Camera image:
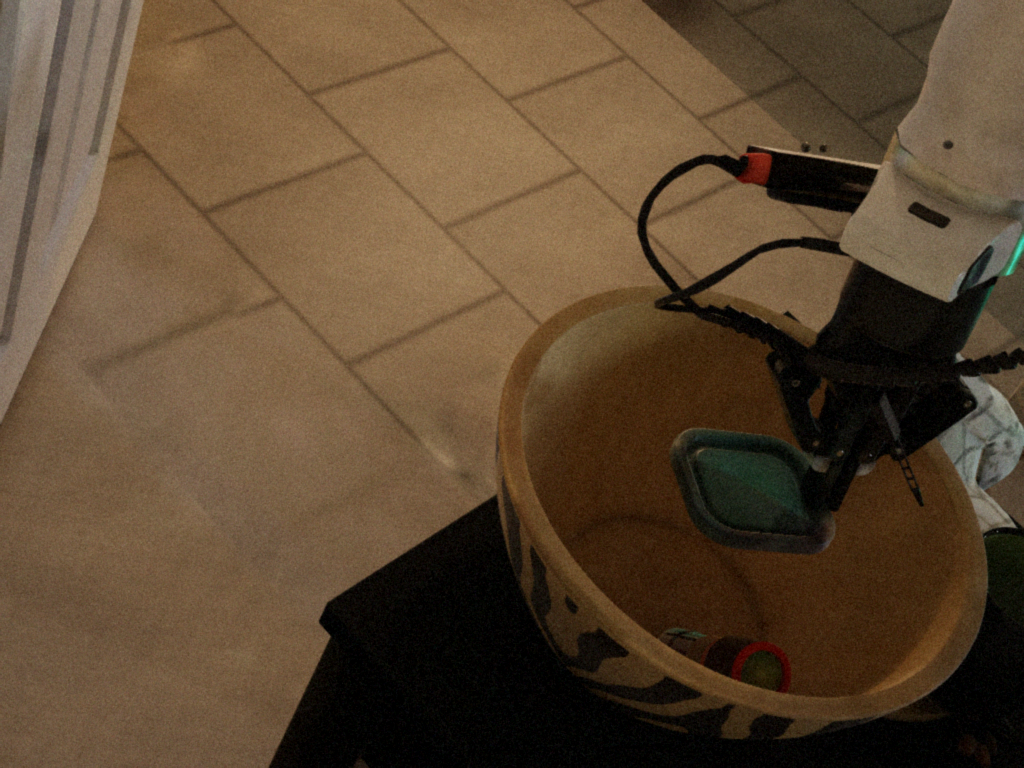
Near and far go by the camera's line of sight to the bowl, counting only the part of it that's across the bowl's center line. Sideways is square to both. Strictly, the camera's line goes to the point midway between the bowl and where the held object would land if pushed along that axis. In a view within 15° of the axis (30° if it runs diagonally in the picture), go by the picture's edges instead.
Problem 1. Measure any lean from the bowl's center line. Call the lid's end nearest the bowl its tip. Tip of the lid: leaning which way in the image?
Right
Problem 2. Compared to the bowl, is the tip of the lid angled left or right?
Right.
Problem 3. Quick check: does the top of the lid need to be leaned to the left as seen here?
No.
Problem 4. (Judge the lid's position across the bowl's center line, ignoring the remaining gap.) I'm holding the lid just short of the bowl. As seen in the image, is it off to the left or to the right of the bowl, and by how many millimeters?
To the right, 3.1 mm
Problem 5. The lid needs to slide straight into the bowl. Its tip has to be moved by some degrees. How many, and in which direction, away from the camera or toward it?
5 degrees, away from the camera.
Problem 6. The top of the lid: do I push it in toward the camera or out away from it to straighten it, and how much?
In toward the camera, 5 degrees
